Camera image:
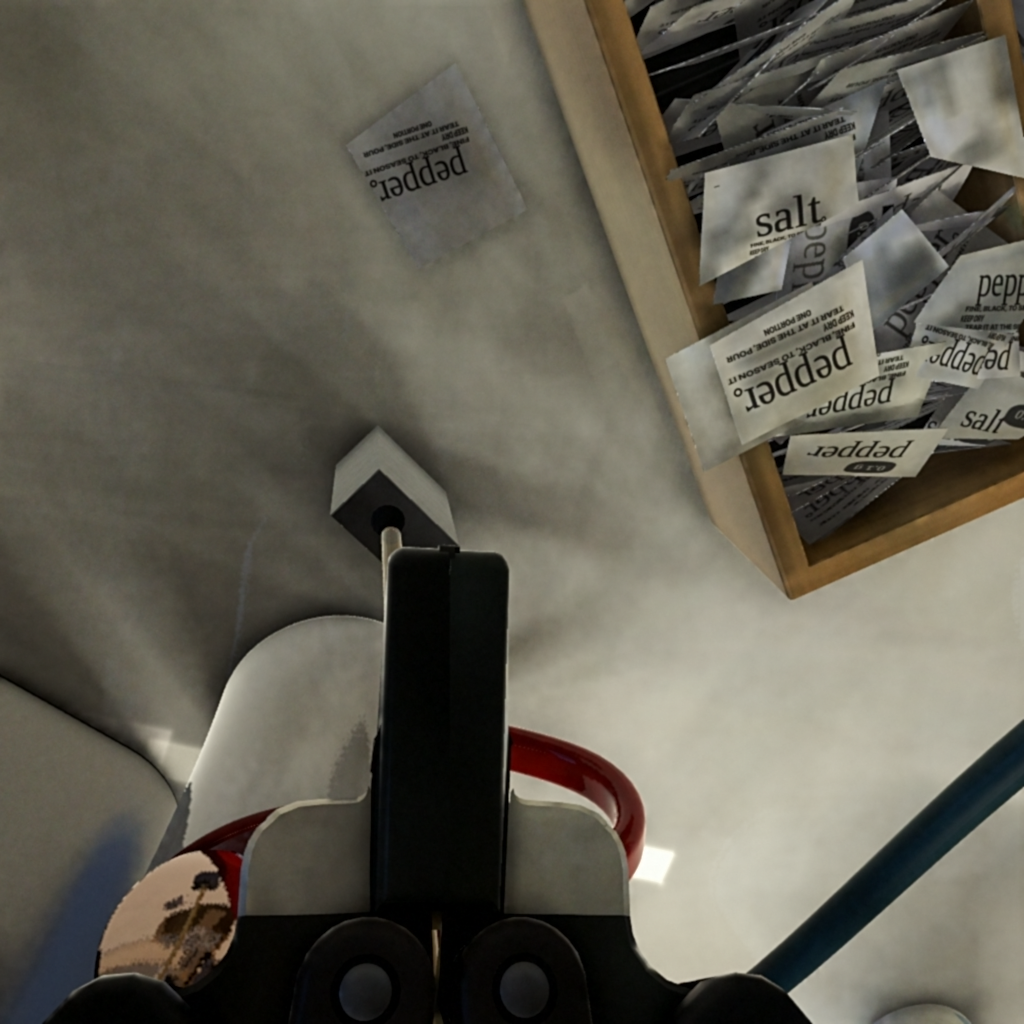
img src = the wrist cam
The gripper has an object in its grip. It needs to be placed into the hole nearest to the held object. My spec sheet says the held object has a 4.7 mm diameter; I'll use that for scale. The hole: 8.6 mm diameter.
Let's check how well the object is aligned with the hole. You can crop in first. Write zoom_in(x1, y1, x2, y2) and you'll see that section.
zoom_in(360, 480, 460, 580)
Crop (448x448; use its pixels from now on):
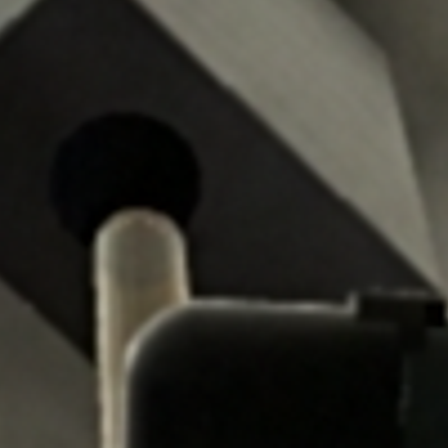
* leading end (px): [139, 244]
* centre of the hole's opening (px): [125, 184]
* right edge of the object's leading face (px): [182, 242]
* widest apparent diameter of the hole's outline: 155 px
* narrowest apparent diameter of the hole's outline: 142 px
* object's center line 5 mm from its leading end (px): [141, 276]
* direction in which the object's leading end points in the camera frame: [-0.14, -0.33, 0.94]
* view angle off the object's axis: 20 degrees
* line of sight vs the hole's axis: 19 degrees
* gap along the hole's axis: 5.1 mm
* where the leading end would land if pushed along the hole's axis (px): [137, 214]
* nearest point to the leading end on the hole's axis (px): [126, 214]
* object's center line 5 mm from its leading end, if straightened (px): [141, 275]
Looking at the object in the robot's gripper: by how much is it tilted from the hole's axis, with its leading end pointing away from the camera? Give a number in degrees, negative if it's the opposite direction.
-1
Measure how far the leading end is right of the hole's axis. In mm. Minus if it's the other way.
0.6
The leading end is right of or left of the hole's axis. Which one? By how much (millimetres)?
0.6 mm right
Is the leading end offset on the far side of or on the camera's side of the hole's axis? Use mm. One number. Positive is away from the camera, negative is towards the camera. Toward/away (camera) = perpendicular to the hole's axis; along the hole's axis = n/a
1.9
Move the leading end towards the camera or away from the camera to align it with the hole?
towards
